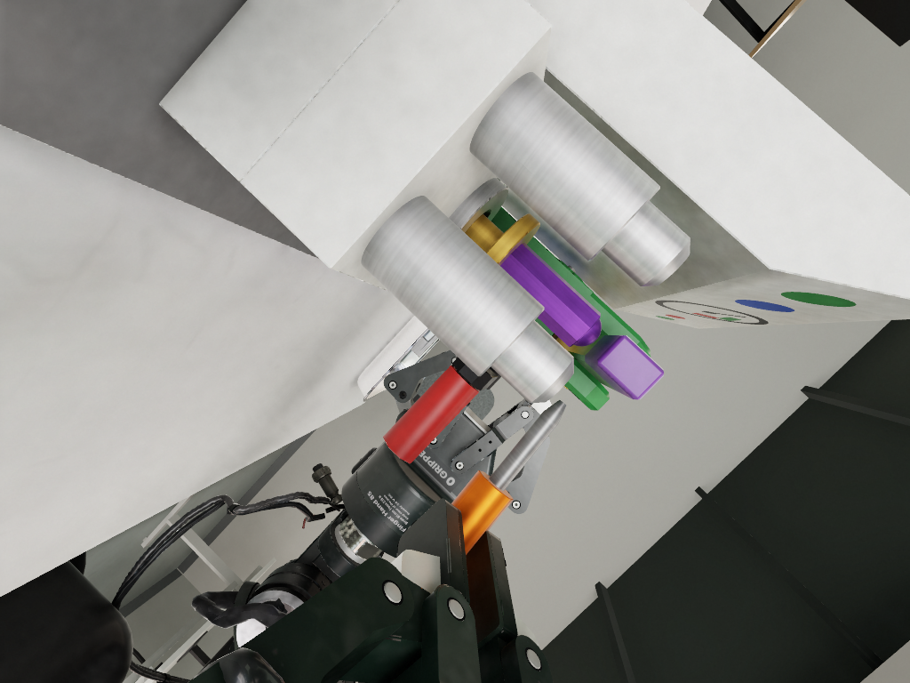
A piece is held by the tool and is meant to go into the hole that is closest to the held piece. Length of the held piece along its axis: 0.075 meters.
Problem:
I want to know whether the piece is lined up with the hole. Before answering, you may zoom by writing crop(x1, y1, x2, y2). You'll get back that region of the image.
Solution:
crop(500, 370, 620, 490)
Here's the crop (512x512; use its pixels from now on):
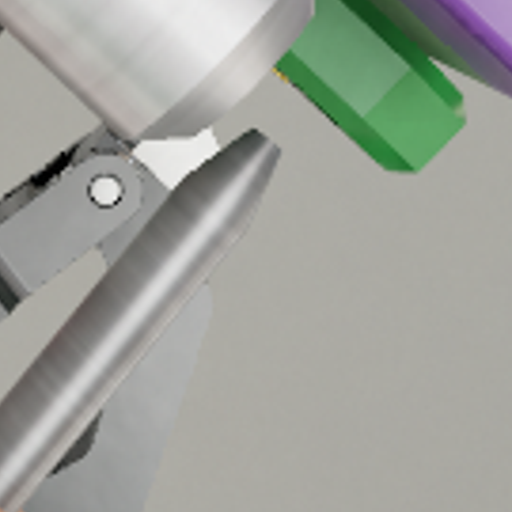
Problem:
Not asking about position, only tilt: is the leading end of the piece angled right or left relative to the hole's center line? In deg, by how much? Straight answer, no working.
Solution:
4.9 degrees left
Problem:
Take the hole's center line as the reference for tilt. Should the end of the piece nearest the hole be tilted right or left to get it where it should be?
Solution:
right
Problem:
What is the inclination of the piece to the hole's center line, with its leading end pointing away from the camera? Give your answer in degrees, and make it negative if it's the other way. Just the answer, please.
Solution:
4.2
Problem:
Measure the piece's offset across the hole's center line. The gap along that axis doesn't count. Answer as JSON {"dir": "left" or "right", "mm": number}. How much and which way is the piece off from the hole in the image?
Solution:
{"dir": "right", "mm": 3}
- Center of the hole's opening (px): (278,69)
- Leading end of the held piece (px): (267,139)
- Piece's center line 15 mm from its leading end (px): (138,297)
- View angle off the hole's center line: 89.0 degrees
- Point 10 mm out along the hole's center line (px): (187,162)
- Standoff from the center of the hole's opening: 4 mm
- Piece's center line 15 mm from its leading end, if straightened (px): (125,284)
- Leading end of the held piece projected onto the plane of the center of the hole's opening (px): (309,96)
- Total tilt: 6.5 degrees
